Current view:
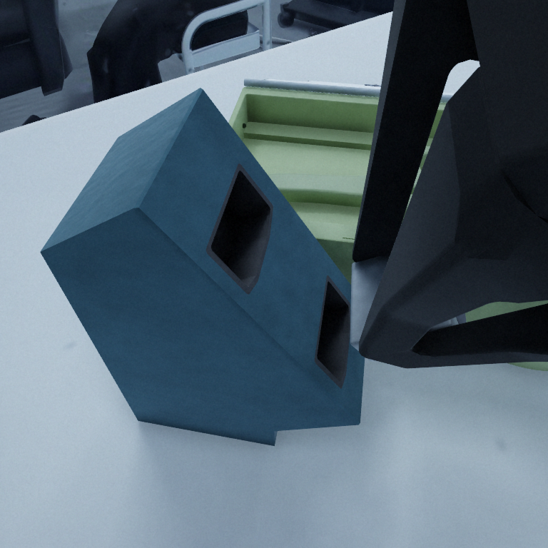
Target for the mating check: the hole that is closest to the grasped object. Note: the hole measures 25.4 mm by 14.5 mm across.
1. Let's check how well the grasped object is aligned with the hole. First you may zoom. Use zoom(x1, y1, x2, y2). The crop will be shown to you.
zoom(220, 230, 460, 470)
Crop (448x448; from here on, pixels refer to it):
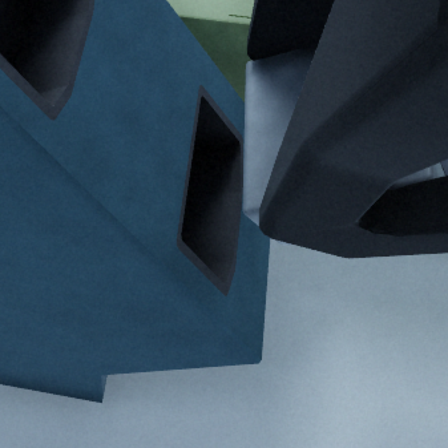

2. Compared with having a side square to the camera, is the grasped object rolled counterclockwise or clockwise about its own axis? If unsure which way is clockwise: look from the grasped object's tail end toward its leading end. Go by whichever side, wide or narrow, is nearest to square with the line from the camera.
Clockwise

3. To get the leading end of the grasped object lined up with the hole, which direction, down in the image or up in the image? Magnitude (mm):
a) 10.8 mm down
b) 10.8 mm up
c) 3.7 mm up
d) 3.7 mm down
d

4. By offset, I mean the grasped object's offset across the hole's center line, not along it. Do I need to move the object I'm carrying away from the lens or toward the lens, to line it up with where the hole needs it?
I need to move it toward the lens.

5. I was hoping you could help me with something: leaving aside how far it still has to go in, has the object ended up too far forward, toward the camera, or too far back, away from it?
back

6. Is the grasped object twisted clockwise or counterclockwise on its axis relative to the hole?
Counterclockwise

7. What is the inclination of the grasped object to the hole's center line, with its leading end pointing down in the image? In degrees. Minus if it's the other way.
0

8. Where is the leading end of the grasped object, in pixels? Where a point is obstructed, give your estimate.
(263, 153)

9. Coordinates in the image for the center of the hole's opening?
(215, 189)

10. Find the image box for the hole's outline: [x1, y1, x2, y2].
[180, 93, 244, 289]

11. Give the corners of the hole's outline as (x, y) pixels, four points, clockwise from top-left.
(201, 93), (244, 147), (230, 289), (180, 238)

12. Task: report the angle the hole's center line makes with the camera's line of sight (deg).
64°

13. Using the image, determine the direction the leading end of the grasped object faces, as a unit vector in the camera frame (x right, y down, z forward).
[-0.81, 0.23, 0.53]

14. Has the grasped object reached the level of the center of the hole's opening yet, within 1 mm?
No

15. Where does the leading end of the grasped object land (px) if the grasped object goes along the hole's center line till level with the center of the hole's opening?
(214, 163)

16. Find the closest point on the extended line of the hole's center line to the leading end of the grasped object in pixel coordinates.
(264, 179)
